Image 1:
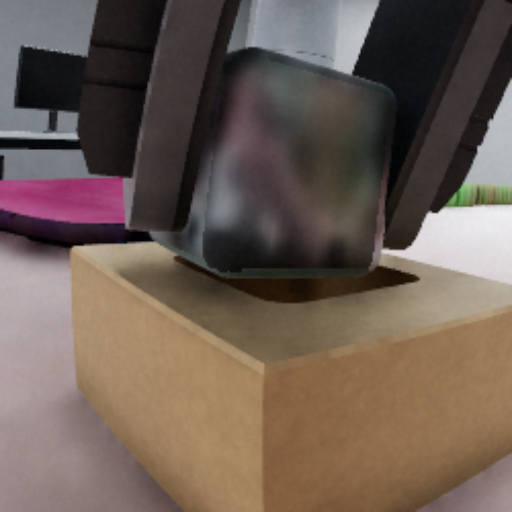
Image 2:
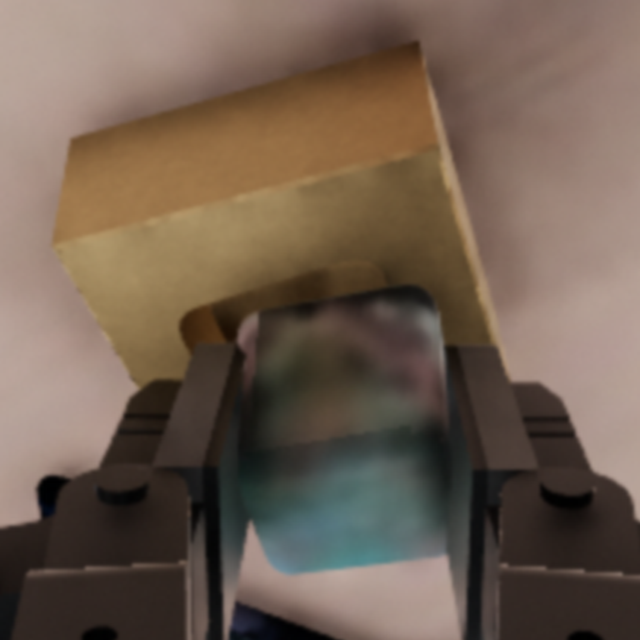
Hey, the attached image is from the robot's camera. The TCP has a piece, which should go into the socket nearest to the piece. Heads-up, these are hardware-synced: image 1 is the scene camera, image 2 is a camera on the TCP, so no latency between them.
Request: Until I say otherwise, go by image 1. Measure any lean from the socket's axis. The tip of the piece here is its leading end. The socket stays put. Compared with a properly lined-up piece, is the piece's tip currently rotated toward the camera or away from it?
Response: The tip is rotated 3° toward the camera.
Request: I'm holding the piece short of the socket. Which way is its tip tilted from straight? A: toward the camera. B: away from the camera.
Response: A
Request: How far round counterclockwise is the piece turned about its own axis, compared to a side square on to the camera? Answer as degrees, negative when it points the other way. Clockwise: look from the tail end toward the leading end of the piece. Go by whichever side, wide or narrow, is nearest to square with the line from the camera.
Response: 30
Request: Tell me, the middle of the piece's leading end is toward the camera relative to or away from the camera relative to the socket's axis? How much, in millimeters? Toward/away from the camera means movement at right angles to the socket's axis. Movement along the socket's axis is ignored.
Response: 3.5 mm toward
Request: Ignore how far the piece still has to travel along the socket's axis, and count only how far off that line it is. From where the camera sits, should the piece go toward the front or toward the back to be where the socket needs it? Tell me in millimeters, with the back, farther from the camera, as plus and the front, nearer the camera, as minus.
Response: +3.5 mm
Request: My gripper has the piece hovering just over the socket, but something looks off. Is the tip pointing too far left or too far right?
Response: Too far left.
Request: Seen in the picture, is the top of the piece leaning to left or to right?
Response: right
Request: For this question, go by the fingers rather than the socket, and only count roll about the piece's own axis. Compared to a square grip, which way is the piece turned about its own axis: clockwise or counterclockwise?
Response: counterclockwise
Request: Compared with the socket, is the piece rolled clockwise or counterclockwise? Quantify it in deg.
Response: 5 degrees clockwise
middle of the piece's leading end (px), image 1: [257, 262]
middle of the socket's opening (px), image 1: [294, 268]
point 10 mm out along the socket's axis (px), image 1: [300, 196]
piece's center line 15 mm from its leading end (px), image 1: [271, 149]
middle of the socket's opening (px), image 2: [303, 359]
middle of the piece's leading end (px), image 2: [349, 356]
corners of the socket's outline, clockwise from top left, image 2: [164, 307], [376, 253], [430, 405], [241, 449]
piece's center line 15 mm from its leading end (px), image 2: [348, 444]
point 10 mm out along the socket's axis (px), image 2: [306, 415]
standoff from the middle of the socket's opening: 1.2 mm
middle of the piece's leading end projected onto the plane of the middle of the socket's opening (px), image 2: [349, 349]
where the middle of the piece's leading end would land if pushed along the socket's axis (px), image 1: [257, 271]
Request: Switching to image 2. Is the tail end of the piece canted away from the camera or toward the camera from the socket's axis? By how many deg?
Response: 1 degree away
